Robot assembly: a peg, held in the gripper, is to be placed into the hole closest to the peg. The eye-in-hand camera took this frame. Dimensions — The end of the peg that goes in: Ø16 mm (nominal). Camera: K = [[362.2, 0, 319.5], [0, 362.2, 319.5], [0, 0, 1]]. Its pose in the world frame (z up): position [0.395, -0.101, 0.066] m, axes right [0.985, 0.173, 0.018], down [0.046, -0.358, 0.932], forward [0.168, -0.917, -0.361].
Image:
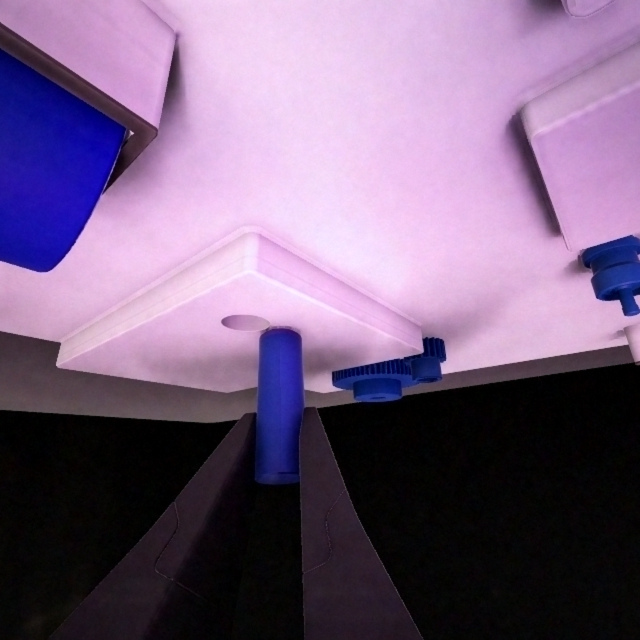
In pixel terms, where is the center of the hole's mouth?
(245, 323)

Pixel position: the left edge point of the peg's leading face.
(259, 338)

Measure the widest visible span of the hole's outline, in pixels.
48 px

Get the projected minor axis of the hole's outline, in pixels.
16 px

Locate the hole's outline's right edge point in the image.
(269, 324)

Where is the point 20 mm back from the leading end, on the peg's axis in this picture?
(280, 388)

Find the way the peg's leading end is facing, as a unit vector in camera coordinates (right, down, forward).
[-0.07, -0.82, 0.56]

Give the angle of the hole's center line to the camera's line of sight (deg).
70°

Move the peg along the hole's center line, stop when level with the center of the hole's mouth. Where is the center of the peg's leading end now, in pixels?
(280, 331)

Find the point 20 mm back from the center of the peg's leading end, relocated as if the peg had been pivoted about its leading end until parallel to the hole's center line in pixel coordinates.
(279, 392)

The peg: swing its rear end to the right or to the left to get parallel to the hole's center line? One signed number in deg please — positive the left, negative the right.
1

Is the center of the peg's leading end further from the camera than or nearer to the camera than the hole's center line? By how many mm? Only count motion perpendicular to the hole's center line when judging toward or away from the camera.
further, 7 mm

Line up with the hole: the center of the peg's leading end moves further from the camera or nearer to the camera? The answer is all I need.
nearer

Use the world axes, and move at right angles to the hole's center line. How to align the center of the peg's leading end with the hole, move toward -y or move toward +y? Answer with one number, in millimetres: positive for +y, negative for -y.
7

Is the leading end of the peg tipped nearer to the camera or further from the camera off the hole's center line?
further

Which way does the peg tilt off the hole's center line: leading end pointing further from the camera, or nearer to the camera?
further

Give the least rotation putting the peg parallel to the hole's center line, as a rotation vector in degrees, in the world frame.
[13, 0, 0]

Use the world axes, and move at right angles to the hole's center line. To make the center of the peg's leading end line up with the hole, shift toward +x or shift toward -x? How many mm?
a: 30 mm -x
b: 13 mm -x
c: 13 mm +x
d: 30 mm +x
b

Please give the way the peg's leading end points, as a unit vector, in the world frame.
[-0.01, -0.23, -0.97]
